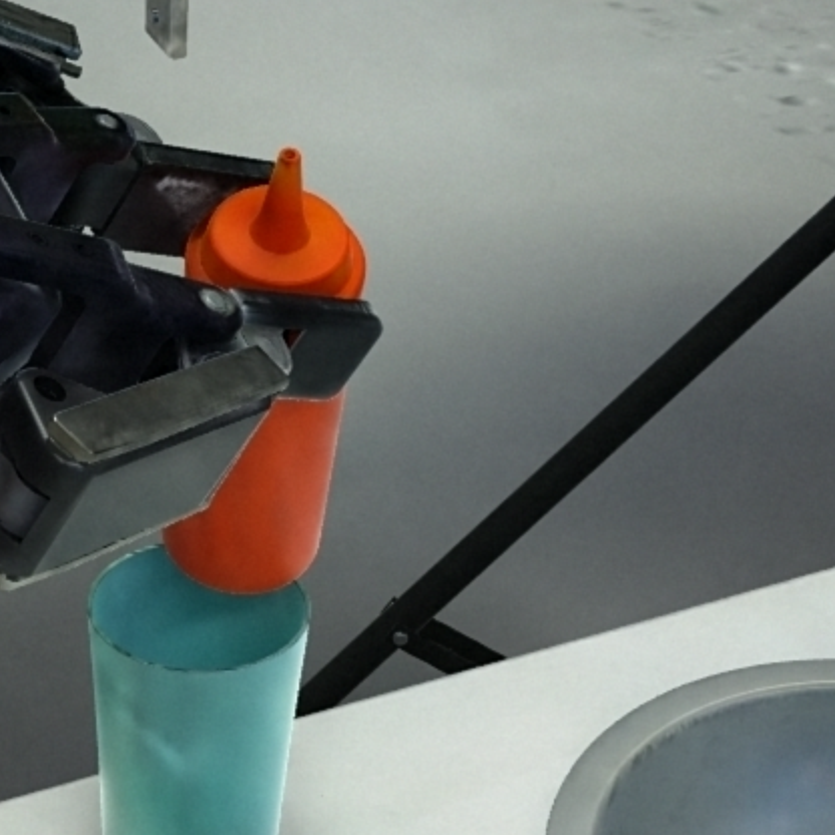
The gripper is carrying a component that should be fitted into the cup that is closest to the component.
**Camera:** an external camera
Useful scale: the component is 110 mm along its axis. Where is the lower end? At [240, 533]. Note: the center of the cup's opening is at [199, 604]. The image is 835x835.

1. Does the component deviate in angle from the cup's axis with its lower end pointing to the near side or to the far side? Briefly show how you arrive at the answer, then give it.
If it were straight, the component would be seen about 55° from end-on
It's seen about 39° from end-on
Its tail end leans 55 - 39 = 16° to the near side, so its lower end points to the far side
So: far side

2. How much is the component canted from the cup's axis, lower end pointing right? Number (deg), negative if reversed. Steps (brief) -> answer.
Lower end at [240, 533]
50 mm back along its center line: [260, 377]
If it were straight, that would be at [249, 333]
The difference has a component of 12.5 px right
At about 4.92 px/mm, that's 12.5 / 4.92 = 2.5 mm
Its tail end leans asin(2.5 / 50) = 3° that way, so its lower end points left
So: -3

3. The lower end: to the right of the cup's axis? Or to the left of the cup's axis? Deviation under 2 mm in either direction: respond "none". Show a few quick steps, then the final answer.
Lower end at [240, 533], cup at [199, 604]
Gap along the axis ≈ 7.0 mm
Pushed straight in, it lands at [239, 560]
Its miss has a component of 37.9 px right
Scale that way ≈ 4.69 px/mm
Offset = 37.9 / 4.69 = 8.1 mm
So: right

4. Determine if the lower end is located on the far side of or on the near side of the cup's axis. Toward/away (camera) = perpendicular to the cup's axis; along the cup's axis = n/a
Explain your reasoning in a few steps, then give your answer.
Lower end at [240, 533], cup at [199, 604]
Gap along the axis ≈ 7.0 mm
Pushed straight in, it lands at [239, 560]
Its miss has a component of 45.9 px to the far side
Scale that way ≈ 2.75 px/mm
Offset = 45.9 / 2.75 = 16.7 mm
So: far side

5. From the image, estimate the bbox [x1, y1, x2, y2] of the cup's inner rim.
[92, 542, 305, 669]

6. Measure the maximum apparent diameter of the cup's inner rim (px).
213

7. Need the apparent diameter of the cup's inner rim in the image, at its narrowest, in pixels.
126

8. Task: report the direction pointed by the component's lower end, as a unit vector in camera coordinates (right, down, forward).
[-0.09, 0.65, 0.76]

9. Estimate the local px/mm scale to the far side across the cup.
2.8
